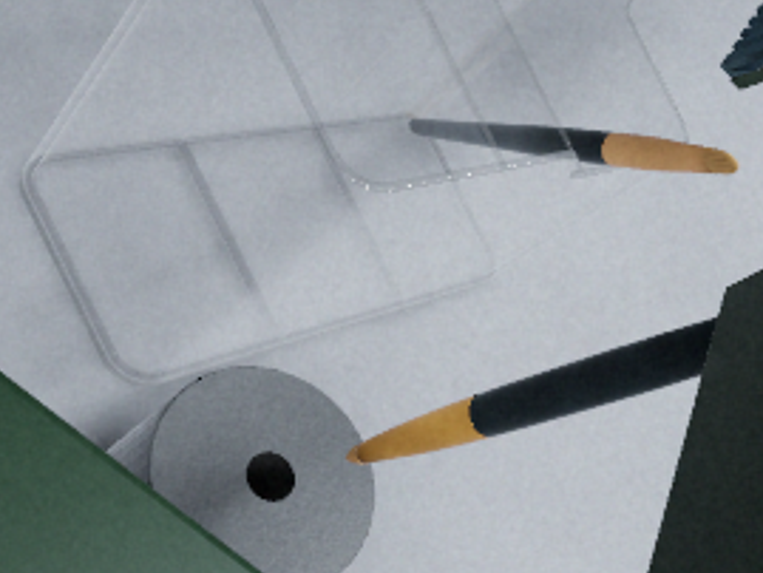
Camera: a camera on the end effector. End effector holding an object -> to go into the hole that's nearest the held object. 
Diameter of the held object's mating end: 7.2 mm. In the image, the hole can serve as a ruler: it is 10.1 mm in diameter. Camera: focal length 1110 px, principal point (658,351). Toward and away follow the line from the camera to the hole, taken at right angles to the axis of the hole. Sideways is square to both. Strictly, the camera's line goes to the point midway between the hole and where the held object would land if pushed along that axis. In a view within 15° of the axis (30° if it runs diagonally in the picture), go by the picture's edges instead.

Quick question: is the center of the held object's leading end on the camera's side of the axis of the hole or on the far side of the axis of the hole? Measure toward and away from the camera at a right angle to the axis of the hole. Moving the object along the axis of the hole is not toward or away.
far side
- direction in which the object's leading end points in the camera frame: [-0.73, 0.23, 0.64]
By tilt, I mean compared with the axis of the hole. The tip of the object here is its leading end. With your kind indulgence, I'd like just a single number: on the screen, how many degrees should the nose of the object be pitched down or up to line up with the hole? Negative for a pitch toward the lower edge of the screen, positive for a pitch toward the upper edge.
-7.8°
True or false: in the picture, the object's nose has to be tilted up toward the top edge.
False
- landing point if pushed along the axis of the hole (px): (298,486)
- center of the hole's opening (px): (270,476)
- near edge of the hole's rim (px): (250,489)
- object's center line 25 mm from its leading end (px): (424,434)
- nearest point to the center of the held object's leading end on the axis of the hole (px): (316,447)
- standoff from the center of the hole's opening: 18 mm
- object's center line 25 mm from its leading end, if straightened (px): (420,413)
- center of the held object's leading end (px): (345,458)
